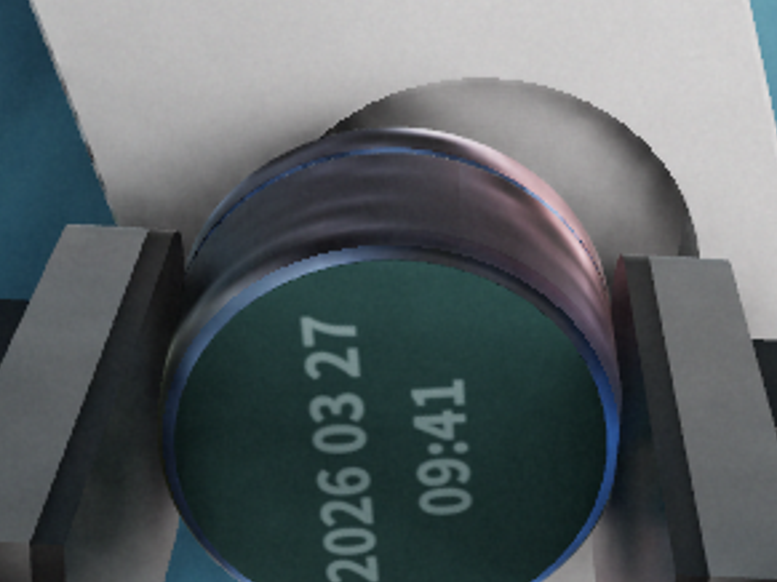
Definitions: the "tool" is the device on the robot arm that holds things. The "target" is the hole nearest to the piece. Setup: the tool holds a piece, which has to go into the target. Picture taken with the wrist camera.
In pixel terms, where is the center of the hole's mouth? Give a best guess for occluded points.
[477, 286]
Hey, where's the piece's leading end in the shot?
[394, 322]
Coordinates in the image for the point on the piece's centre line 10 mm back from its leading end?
[392, 401]
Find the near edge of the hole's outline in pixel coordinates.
[471, 78]
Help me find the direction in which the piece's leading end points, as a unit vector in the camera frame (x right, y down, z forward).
[-0.03, -0.47, 0.88]
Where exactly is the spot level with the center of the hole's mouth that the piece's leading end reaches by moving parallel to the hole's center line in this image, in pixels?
[394, 307]
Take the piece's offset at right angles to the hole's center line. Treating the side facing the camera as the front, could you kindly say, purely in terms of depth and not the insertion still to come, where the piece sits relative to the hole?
Behind it
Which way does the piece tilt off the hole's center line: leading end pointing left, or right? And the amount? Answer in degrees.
0.7 degrees right
